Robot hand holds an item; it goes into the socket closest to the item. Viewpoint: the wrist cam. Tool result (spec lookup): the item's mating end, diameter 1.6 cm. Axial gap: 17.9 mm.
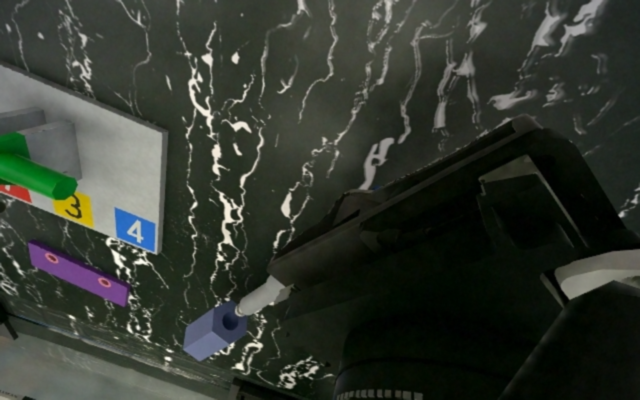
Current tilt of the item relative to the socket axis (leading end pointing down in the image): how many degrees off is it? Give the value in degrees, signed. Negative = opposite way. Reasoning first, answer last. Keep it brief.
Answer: Leading end at (238,311)
50 mm back along its center line: (272,290)
If it were straight, that would be at (272,289)
The difference has a component of 0.2 px down in the image
At about 1.25 px/mm, that's 0.2 / 1.25 = 0.2 mm
Its rear end leans asin(0.2 / 50) = 0° that way
Answer: 0
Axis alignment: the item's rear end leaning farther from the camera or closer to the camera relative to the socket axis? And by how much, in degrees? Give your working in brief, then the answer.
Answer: If it were straight, the item would be seen about 36° from end-on
It's seen about 36° from end-on
Its rear end leans 36 - 36 = 0°
Answer: 0°
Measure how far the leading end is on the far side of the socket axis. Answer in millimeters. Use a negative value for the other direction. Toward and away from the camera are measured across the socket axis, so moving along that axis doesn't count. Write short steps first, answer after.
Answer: Leading end at (238,311), socket at (230,321)
Gap along the axis ≈ 17.9 mm
Pushed straight in, it lands at (228,318)
Its miss has a component of 0.9 px closer to the camera
Scale that way ≈ 0.99 px/mm
Offset = 0.9 / 0.99 = 0.9 mm
Answer: -0.9
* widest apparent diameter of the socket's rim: 19 px
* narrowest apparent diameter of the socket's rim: 16 px
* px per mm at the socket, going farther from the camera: 1.0
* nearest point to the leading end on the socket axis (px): (241,314)
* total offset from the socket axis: 3.4 mm
